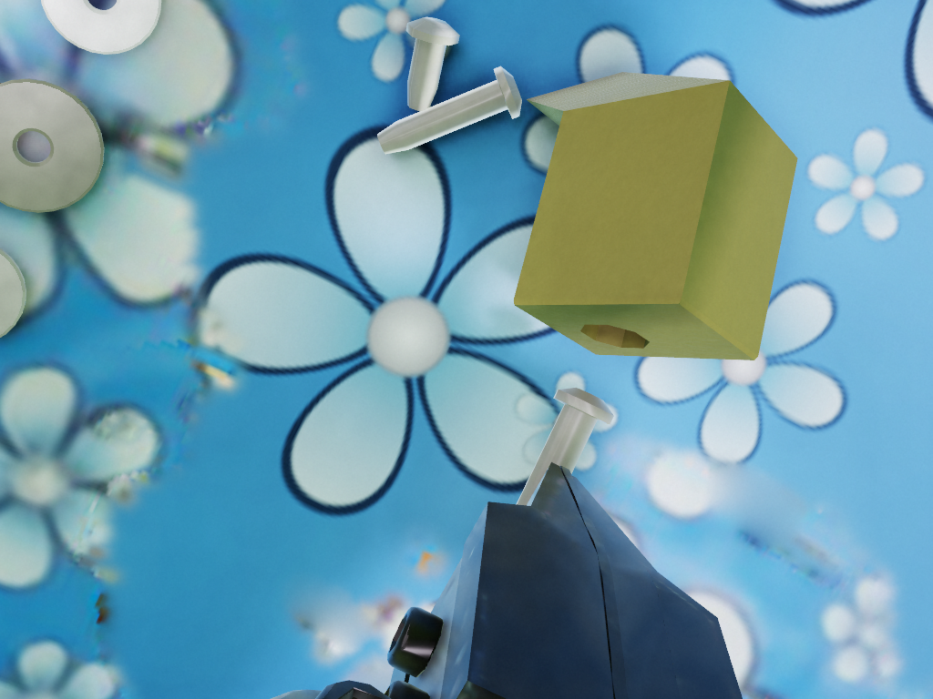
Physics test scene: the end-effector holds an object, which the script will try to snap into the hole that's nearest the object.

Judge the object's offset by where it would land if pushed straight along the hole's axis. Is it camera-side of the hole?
No.

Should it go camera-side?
Yes.

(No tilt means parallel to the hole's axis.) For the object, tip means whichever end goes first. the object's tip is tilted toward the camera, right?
yes

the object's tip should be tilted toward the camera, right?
no

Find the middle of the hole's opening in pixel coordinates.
(614, 336)

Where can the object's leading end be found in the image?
(589, 394)

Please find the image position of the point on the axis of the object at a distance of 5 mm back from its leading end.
(572, 429)

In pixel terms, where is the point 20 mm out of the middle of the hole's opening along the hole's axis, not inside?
(578, 489)

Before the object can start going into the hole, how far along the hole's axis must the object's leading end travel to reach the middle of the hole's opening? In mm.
7.3 mm

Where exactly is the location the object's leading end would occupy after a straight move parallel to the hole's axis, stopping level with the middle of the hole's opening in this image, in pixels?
(602, 341)

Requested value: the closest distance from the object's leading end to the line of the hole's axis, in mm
3.7 mm
